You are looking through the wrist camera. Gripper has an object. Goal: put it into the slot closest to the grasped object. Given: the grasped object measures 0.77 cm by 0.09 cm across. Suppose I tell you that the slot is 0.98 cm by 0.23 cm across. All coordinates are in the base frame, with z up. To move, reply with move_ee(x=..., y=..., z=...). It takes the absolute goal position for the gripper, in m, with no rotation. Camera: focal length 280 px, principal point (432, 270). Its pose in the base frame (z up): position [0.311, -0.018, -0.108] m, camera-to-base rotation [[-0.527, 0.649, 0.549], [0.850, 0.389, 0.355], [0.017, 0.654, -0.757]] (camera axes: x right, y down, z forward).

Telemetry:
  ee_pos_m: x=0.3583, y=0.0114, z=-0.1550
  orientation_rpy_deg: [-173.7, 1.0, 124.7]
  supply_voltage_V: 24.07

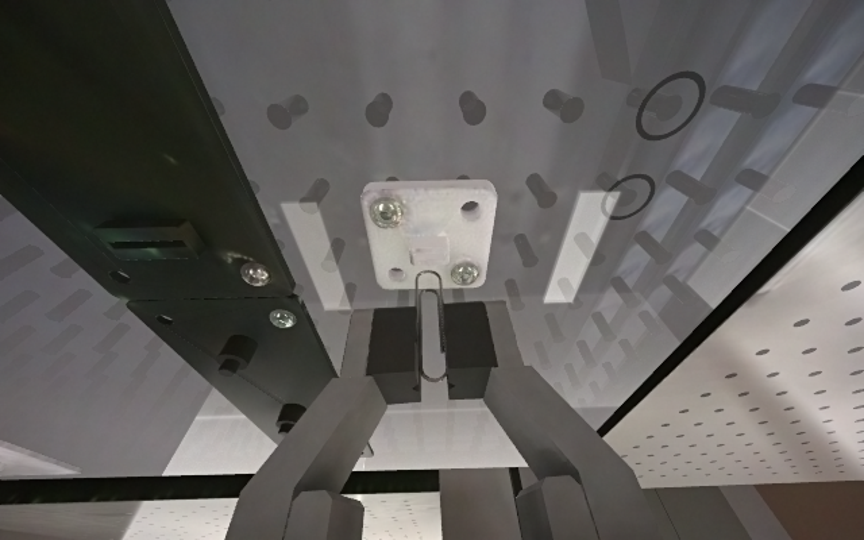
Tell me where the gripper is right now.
x=0.3583, y=0.0114, z=-0.1550

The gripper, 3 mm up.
move_ee(x=0.3583, y=0.0114, z=-0.1520)
